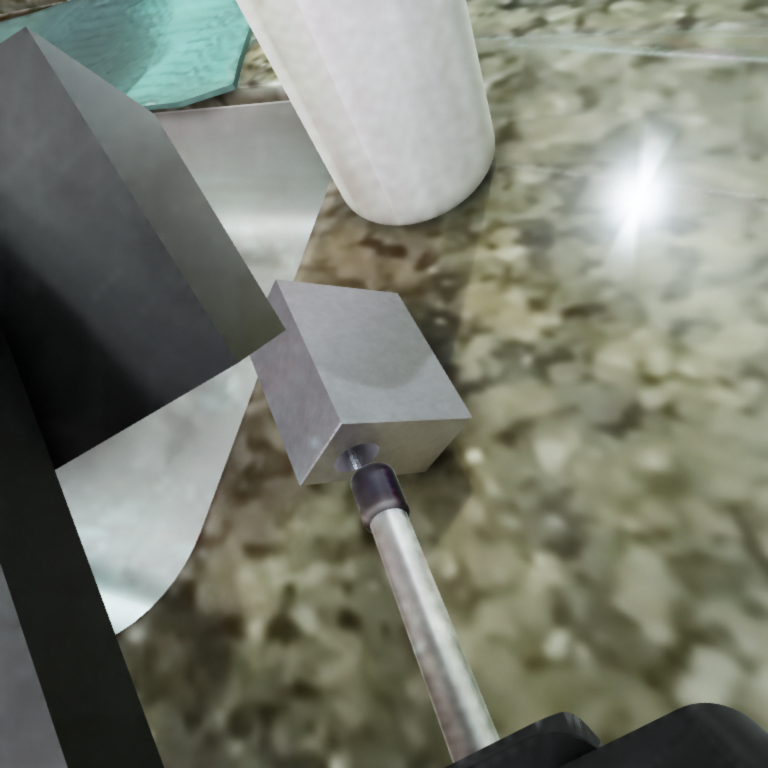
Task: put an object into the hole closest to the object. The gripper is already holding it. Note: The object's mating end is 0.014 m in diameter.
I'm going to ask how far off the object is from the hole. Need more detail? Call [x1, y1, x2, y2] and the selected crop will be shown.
[240, 400, 520, 680]
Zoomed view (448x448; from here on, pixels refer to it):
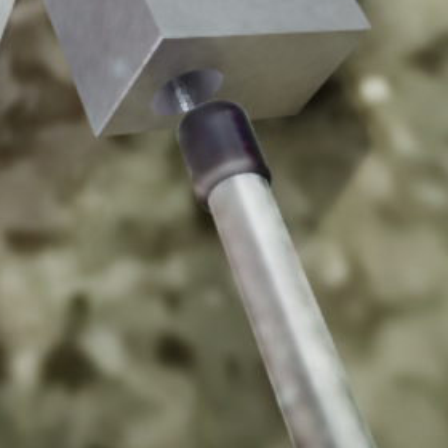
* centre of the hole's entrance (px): (187, 92)
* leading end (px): (210, 122)
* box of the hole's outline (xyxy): [150, 68, 222, 115]
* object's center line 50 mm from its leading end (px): (299, 361)
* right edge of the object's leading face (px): (244, 108)
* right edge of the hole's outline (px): (222, 75)
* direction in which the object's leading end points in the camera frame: [-0.29, -0.63, 0.72]
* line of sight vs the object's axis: 51.5°
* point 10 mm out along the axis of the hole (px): (207, 136)
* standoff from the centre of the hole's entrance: 5.9 mm
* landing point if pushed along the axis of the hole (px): (198, 96)
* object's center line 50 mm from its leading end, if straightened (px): (327, 375)

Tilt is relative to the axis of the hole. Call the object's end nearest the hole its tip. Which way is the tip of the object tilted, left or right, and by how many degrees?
Right, 3.5 degrees

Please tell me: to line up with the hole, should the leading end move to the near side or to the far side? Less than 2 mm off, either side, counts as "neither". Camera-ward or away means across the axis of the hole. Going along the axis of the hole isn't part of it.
near side

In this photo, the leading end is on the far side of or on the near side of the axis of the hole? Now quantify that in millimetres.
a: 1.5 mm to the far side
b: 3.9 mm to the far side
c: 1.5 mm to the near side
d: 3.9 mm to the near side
b

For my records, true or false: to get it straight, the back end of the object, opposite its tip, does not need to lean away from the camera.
False

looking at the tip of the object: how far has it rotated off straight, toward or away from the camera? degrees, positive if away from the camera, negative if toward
+14.0°

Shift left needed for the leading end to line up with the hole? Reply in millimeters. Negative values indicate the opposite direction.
1.7
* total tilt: 14.4°
